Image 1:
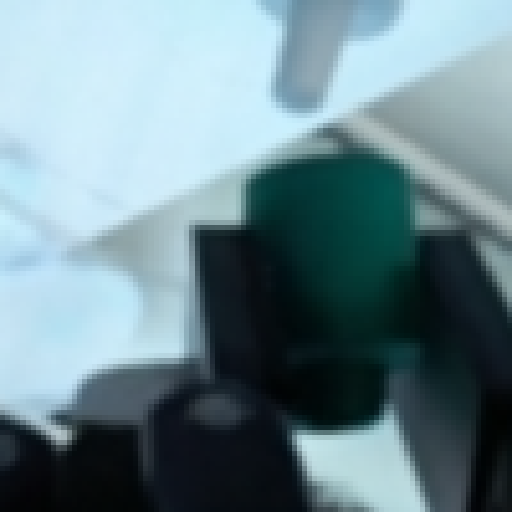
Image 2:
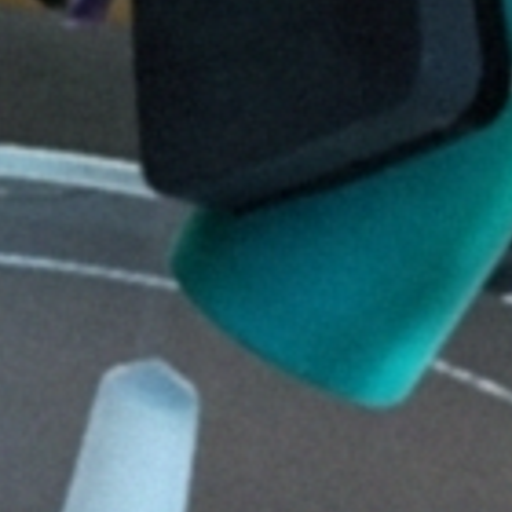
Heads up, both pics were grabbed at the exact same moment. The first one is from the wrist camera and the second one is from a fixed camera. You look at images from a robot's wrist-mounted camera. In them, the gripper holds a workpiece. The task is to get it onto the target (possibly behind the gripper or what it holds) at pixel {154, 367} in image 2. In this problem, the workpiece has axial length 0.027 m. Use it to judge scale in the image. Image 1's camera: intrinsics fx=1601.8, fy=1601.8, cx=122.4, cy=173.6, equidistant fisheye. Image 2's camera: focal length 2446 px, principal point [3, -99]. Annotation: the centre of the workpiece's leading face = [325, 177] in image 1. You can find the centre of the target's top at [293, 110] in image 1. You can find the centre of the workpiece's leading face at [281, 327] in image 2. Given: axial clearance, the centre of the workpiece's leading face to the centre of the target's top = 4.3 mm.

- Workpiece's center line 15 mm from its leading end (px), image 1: [331, 312]
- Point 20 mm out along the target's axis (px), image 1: [248, 273]
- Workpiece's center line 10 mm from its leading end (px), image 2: [365, 187]
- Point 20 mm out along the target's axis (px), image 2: [219, 56]
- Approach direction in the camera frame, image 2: [-0.18, 0.96, 0.22]
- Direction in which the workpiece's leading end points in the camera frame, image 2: [-0.48, 0.86, 0.17]
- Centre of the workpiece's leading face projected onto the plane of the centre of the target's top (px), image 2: [266, 393]
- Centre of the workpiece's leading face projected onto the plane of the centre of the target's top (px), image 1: [334, 144]
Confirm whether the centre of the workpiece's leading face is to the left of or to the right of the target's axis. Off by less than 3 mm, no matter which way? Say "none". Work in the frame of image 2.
Right
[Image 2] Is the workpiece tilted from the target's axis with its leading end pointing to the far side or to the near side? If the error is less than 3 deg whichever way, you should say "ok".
Near side
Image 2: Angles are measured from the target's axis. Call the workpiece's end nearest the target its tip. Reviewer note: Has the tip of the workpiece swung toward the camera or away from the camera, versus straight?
The tip has swung 4.6° toward the camera.
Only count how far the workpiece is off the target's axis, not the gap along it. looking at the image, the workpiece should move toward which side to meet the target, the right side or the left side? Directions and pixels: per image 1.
the left side
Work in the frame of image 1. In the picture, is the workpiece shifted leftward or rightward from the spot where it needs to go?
It's shifted rightward.
